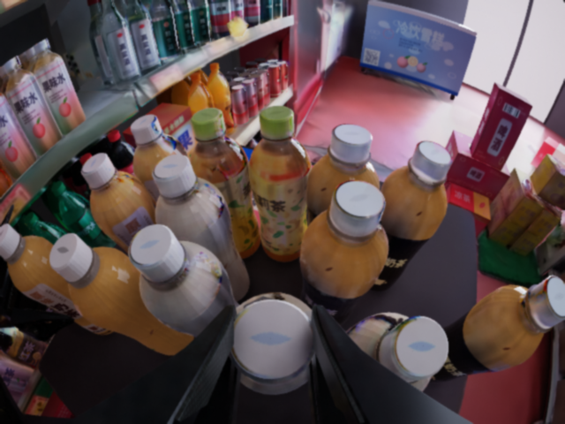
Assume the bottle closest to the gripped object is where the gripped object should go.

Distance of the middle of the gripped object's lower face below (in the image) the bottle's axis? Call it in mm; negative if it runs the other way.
13.9
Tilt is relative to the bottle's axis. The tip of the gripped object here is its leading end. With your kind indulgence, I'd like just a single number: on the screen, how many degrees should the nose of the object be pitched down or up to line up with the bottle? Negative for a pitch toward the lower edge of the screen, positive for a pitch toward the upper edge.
+3°
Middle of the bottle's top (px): (266, 322)
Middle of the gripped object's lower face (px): (273, 349)
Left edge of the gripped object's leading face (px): (234, 348)
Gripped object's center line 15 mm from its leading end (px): (271, 340)
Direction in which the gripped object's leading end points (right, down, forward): [0.02, 0.67, 0.74]
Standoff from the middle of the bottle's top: 8.8 mm
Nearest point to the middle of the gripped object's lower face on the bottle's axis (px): (264, 317)
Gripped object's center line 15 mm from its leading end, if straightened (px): (271, 343)
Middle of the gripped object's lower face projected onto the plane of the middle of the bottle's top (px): (274, 352)
